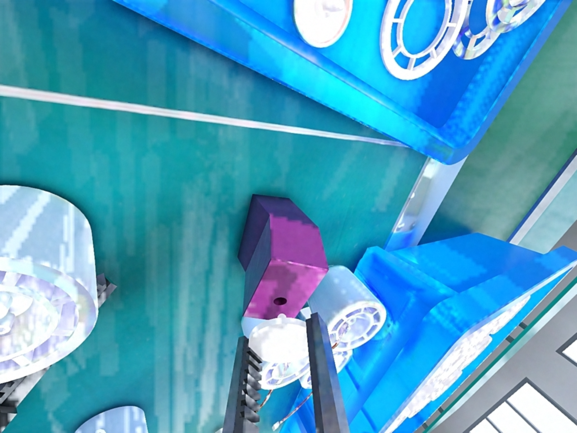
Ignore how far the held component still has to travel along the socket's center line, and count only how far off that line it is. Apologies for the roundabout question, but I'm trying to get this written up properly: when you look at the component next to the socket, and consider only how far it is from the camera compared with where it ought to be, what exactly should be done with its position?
Move it farther from the camera

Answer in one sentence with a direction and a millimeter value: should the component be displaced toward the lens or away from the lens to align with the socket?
It should be displaced 1.9 mm away from the lens.

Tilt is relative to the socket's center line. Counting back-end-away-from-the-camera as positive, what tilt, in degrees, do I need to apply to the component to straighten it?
6 degrees
